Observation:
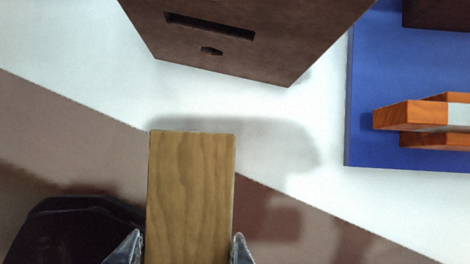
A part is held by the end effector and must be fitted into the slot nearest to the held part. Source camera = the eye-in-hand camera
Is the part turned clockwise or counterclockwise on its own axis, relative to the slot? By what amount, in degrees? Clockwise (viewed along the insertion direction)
6° counterclockwise
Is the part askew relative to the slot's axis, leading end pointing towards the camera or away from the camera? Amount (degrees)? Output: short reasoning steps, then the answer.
Leading end at [194, 131]
30 mm back along its center line: [189, 227]
If it were straight, that would be at [172, 228]
The difference has a component of 1.9 px away from the camera
At about 0.71 px/mm, that's 1.9 / 0.71 = 2.7 mm
Its back end leans asin(2.7 / 30) = 5° that way, so its leading end points towards the camera
So: 5° towards
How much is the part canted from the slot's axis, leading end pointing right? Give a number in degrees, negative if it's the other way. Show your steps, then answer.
Leading end at [194, 131]
30 mm back along its center line: [189, 227]
If it were straight, that would be at [172, 228]
The difference has a component of 16.7 px right
At about 3.27 px/mm, that's 16.7 / 3.27 = 5.1 mm
Its back end leans asin(5.1 / 30) = 10° that way, so its leading end points left
So: -10
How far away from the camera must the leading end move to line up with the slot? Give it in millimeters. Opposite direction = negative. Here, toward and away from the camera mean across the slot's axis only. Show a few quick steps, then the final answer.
Leading end at [194, 131], slot at [209, 27]
Gap along the axis ≈ 32.5 mm
Pushed straight in, it lands at [216, 31]
Its miss has a component of 2.2 px away from the camera
Scale that way ≈ 1.1 px/mm
Offset = 2.2 / 1.1 = 2.0 mm
So: -2.0
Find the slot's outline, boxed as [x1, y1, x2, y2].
[162, 10, 255, 42]
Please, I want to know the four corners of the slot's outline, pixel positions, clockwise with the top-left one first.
[162, 10], [255, 31], [252, 42], [167, 23]
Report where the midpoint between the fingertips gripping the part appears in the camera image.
[186, 250]
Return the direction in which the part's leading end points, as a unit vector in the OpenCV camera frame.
[0.05, -1.00, -0.03]
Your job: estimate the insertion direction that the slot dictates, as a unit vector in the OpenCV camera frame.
[0.21, -0.97, 0.08]
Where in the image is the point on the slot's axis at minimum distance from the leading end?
[186, 129]
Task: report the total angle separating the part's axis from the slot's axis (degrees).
11
